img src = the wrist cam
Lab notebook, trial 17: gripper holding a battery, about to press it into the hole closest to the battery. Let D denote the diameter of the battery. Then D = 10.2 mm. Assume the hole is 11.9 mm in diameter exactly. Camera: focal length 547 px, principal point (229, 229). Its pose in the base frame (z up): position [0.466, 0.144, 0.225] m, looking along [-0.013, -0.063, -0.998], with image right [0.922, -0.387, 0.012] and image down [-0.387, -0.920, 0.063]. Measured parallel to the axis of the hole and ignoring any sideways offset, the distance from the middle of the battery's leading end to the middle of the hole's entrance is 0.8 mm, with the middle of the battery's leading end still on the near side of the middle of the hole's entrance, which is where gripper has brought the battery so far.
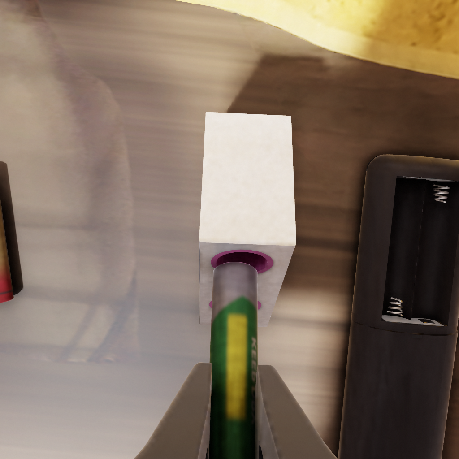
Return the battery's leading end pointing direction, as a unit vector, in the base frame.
[0.35, 0.76, -0.55]
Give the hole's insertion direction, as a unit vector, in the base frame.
[0.36, 0.78, -0.52]
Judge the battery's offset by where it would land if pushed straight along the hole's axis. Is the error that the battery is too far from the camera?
Yes
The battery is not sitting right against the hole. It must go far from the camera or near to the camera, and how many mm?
Near to the camera, by 2 mm.
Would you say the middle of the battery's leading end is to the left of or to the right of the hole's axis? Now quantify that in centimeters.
0.2 cm left
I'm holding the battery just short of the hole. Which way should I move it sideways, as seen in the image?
Right.
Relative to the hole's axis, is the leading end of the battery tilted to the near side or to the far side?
far side
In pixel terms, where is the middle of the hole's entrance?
(242, 263)
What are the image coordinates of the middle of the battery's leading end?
(235, 270)
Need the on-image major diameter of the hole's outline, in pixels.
52
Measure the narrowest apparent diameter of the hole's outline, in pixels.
21
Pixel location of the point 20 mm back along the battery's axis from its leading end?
(233, 354)
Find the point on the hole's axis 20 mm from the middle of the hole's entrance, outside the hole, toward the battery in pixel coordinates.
(241, 348)
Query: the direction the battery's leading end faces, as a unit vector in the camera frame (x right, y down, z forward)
[0.02, -0.87, 0.50]
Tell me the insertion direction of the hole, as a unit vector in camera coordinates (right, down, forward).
[0.02, -0.88, 0.47]
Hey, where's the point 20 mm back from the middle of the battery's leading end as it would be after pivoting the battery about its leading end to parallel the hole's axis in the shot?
(233, 355)
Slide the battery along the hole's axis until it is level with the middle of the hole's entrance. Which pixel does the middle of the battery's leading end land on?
(235, 267)
